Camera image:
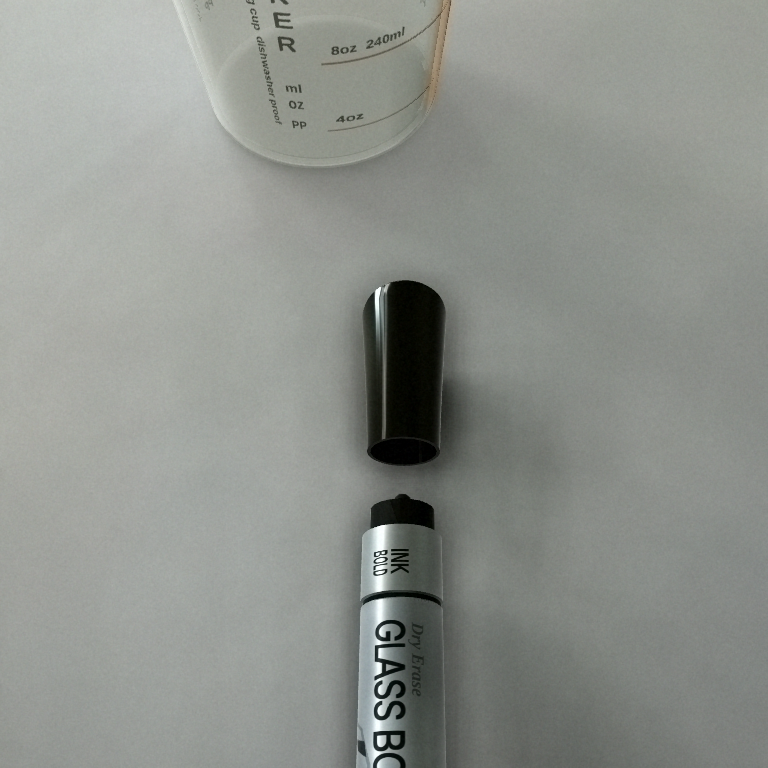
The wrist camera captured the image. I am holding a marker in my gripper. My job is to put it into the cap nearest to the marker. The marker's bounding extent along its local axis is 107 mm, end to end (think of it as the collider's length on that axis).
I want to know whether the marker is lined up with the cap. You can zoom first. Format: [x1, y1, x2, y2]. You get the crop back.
[190, 388, 570, 768]
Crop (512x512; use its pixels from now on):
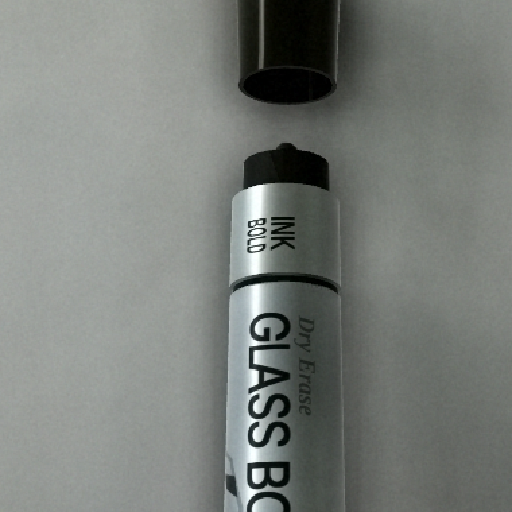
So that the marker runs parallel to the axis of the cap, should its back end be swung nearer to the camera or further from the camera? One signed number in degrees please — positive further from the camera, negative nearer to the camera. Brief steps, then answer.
If it were straight, the marker would be seen about 70° from end-on
It's seen about 66° from end-on
Its back end leans 70 - 66 = 4° nearer to the camera, so its leading end points further from the camera
Answer: 4
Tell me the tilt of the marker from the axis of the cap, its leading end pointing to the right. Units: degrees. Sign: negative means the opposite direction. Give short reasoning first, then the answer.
Leading end at (286, 142)
30 mm back along its center line: (285, 338)
If it were straight, that would be at (285, 341)
The difference has a component of 0.3 px to the right
At about 7.03 px/mm, that's 0.3 / 7.03 = 0.0 mm
Its back end leans asin(0.0 / 30) = 0° that way
Answer: 0
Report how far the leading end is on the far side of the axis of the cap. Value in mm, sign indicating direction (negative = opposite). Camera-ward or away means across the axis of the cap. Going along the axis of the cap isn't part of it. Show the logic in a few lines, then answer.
Leading end at (286, 142), cap at (287, 86)
Gap along the axis ≈ 11.6 mm
Pushed straight in, it lands at (286, 74)
Its miss has a component of 11.7 px nearer to the camera
Scale that way ≈ 2.46 px/mm
Offset = 11.7 / 2.46 = 4.8 mm
Answer: -4.8
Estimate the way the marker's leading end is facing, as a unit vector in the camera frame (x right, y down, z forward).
[0.01, -0.86, 0.52]
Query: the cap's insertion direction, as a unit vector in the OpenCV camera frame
[0.01, -0.89, 0.46]
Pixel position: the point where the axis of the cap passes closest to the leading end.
(287, 153)
